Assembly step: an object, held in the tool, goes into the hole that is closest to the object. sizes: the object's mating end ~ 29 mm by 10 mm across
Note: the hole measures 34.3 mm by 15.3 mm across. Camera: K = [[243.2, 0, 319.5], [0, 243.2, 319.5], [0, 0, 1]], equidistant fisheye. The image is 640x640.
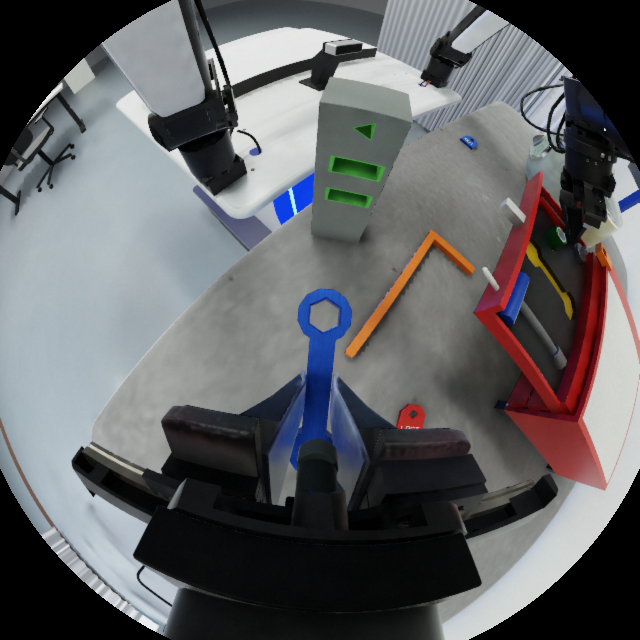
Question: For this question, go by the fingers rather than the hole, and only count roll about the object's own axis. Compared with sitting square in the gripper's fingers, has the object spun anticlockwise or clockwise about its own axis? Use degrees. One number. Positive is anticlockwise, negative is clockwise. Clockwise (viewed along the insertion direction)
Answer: -1

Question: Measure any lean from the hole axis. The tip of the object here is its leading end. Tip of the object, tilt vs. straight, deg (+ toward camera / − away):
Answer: 8°

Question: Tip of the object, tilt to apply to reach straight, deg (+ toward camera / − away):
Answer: -8°

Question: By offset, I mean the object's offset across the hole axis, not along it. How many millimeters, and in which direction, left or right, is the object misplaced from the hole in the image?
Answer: 6 mm, left

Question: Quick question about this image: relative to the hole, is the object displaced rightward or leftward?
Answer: It's displaced leftward.

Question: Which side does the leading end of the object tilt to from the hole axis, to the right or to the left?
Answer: Left

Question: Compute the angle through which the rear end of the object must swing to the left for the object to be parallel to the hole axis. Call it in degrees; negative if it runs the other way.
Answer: 4
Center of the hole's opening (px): (356, 168)
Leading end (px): (326, 290)
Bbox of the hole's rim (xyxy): [331, 156, 381, 180]
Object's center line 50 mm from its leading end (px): (318, 378)
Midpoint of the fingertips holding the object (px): (318, 383)
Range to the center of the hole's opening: 18.9 cm
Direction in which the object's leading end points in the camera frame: [0.09, -1.00, 0.02]
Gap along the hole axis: 97 mm
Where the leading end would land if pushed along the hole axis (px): (348, 167)
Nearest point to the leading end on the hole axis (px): (337, 291)
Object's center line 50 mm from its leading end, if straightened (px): (311, 379)
